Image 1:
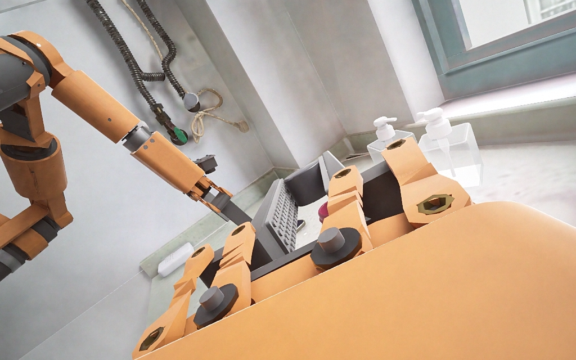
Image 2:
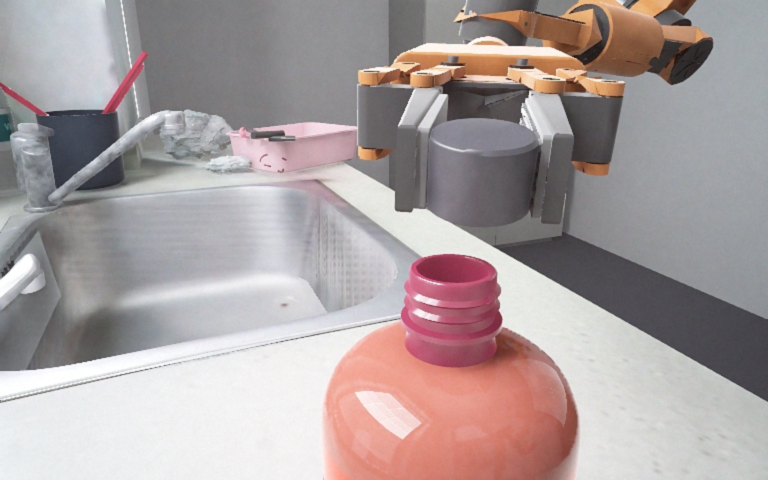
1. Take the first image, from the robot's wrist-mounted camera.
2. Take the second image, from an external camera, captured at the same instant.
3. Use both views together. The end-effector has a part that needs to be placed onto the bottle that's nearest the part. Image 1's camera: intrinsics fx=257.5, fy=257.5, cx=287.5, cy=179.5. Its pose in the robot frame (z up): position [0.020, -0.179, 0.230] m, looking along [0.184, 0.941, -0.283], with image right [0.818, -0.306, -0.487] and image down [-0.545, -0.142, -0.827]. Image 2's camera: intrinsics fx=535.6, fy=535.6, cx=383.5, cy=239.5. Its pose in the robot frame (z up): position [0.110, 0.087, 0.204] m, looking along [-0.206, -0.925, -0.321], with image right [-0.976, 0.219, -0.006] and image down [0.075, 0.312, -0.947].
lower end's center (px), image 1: [316, 195]
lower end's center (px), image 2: [476, 204]
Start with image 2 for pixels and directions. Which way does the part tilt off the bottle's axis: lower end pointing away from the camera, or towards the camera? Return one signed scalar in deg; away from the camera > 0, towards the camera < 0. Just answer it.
10.4
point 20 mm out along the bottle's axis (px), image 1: [318, 180]
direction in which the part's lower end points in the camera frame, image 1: [0.50, 0.86, 0.10]
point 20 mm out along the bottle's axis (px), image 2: [456, 190]
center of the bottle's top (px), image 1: [332, 206]
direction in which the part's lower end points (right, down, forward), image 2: [0.01, 0.87, 0.49]
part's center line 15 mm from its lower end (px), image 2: [481, 147]
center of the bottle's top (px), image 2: [453, 268]
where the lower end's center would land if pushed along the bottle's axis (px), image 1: [326, 214]
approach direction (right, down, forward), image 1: [0.49, 0.83, 0.28]
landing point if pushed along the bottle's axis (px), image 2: [473, 258]
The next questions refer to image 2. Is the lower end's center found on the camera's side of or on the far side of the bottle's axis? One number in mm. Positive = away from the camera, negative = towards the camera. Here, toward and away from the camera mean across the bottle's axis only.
8
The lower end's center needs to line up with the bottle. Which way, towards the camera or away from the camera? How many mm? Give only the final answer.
towards, 8 mm
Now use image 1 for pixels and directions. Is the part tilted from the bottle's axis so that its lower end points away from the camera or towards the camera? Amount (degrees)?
towards, 10.5 degrees
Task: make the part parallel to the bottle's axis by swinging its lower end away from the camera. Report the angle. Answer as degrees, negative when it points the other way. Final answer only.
10.5
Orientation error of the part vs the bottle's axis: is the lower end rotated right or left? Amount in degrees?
right, 0.6 degrees
